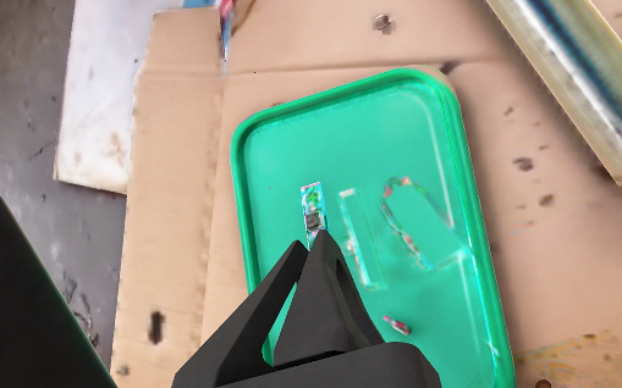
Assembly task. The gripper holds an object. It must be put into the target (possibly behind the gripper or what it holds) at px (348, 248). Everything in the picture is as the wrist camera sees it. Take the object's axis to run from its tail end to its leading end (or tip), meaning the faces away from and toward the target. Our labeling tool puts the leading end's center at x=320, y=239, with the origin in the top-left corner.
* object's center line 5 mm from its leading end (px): x=315, y=237
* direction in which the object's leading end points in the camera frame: [0.47, 0.31, 0.83]
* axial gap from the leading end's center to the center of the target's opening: 41.2 mm
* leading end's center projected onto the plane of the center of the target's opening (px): x=345, y=233
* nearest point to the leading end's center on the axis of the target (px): x=323, y=257
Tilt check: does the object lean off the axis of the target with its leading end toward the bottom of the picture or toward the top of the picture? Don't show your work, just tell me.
down
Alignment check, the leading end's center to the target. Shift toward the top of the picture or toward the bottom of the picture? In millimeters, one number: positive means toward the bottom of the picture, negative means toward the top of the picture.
8.6
